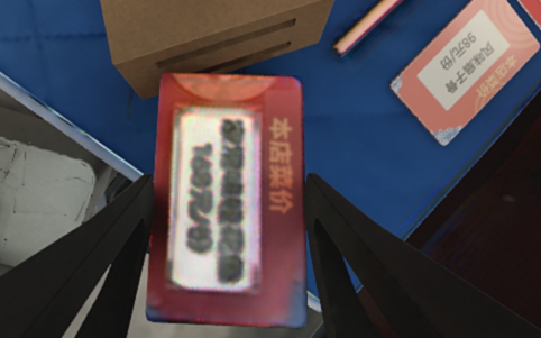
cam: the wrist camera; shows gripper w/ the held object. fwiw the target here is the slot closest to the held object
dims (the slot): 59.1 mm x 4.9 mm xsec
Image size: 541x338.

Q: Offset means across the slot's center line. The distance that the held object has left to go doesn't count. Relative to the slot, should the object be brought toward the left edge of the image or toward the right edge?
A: It should be brought toward the right edge.

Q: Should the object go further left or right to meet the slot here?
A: right

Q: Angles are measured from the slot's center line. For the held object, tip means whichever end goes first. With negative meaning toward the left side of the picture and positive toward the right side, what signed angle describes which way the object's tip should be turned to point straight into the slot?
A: -22°

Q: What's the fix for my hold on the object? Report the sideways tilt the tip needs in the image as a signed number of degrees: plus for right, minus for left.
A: -22°

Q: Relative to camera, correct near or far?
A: Near

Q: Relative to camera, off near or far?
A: Far

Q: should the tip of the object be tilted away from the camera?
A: yes

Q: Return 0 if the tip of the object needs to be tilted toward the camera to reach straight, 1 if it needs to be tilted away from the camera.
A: 1

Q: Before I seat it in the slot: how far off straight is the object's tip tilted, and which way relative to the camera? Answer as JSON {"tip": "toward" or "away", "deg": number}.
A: {"tip": "toward", "deg": 12}
